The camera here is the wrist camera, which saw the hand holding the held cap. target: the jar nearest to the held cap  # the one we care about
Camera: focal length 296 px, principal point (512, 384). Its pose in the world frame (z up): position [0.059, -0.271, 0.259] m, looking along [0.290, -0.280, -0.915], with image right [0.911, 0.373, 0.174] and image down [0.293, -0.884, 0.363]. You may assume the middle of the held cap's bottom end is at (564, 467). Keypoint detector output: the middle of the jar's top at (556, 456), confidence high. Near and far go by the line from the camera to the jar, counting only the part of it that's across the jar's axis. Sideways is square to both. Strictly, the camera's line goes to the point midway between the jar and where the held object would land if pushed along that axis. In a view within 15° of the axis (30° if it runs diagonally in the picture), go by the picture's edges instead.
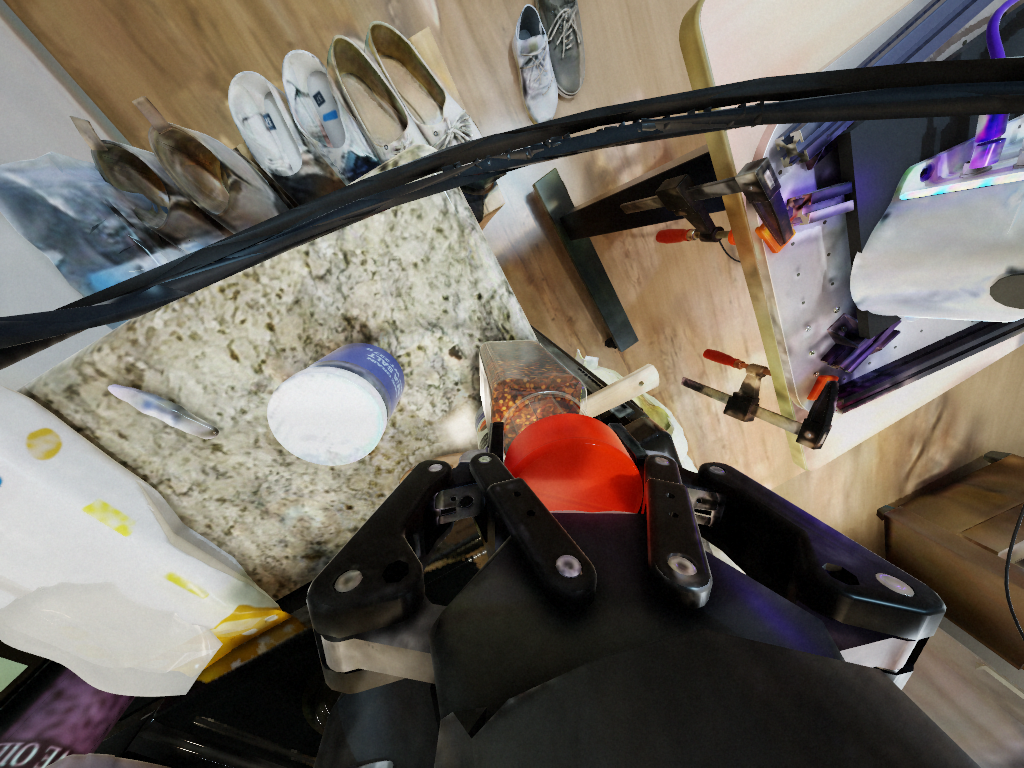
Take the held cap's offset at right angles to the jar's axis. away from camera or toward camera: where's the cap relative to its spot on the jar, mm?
toward camera, 2.3 mm
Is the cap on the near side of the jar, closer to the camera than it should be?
Yes
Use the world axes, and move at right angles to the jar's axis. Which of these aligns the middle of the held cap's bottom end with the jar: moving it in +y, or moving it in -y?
-y
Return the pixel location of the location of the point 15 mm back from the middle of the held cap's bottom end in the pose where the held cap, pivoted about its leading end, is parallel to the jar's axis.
(576, 489)
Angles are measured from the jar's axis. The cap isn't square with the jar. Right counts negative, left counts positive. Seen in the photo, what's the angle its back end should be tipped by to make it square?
-9°
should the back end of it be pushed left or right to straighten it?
right
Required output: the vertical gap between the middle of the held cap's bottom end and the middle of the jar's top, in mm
12.3
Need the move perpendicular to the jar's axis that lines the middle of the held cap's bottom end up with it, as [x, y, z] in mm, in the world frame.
[1.1, -2.3, 0.0]
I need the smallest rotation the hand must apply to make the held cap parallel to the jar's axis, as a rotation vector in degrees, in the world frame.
[-3, 10, 0]
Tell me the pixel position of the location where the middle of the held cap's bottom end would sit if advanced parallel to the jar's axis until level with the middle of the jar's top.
(556, 452)
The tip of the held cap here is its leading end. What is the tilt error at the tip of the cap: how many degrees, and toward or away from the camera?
5° away from the camera
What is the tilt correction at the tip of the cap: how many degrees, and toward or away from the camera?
5° toward the camera
